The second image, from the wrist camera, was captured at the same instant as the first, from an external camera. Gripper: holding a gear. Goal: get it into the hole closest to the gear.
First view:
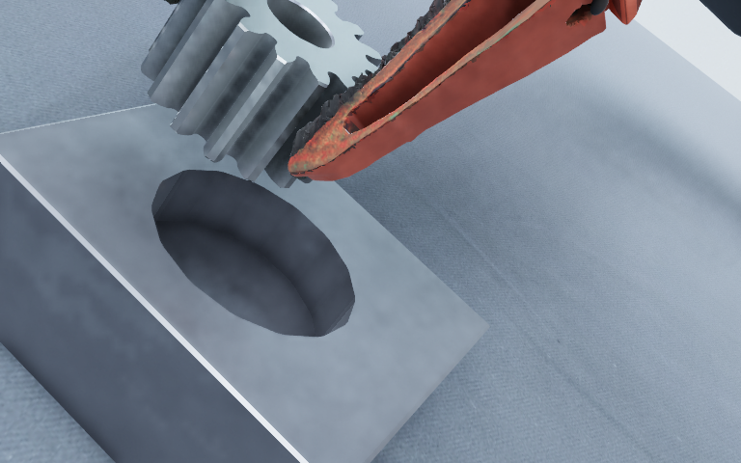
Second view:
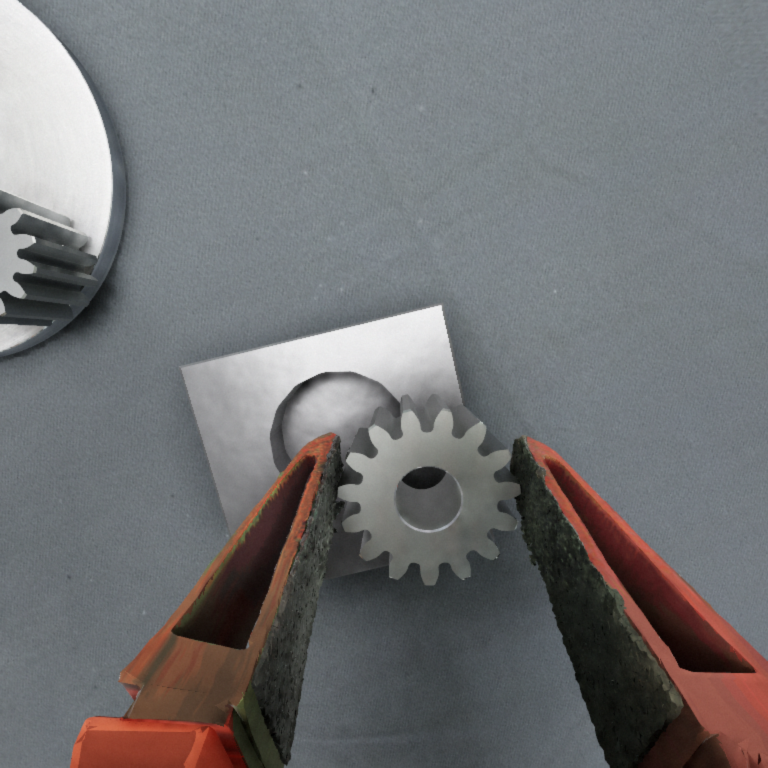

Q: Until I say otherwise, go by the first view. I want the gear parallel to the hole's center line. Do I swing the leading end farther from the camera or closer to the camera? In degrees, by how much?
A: Closer, 2°
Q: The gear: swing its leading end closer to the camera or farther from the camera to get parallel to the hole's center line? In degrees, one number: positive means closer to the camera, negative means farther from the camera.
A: 2
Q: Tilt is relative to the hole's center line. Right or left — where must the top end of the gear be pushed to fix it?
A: It must be pushed to the left.
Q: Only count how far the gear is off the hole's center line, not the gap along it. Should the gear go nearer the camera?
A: Yes
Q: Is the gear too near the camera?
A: No
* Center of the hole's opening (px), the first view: (258, 248)
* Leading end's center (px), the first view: (234, 114)
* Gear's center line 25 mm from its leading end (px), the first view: (300, 21)
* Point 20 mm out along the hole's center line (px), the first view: (311, 176)
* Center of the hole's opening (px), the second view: (340, 440)
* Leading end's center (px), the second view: (421, 464)
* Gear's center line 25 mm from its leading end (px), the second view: (428, 499)
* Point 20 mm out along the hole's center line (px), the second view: (333, 459)
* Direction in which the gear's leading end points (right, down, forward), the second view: [0.04, -0.11, 0.99]
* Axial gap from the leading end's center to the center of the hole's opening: 1.36 cm
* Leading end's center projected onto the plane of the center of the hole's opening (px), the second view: (416, 450)
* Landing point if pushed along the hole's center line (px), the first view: (203, 162)
